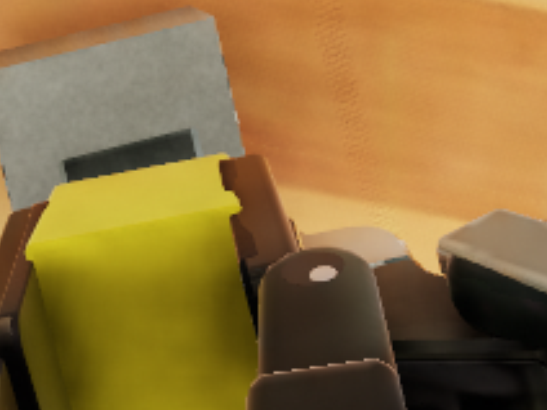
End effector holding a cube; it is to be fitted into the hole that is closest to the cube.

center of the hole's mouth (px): [143, 213]
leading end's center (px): [157, 254]
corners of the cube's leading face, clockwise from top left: [52, 184], [228, 150], [262, 324], [87, 357]
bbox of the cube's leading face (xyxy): [52, 150, 262, 357]
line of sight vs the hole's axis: 17°
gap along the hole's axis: 43.8 mm
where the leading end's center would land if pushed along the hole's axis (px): [138, 183]
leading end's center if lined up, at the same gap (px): [163, 292]
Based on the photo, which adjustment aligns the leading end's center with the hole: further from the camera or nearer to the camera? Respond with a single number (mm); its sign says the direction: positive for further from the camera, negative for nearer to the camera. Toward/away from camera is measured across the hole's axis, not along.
+6.4
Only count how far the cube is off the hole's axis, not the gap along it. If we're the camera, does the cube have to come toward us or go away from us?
away from us
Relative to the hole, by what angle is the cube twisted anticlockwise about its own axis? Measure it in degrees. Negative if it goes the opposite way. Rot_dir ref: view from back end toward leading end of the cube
-2
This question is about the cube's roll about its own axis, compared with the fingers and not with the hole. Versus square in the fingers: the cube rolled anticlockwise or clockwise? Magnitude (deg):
3° clockwise
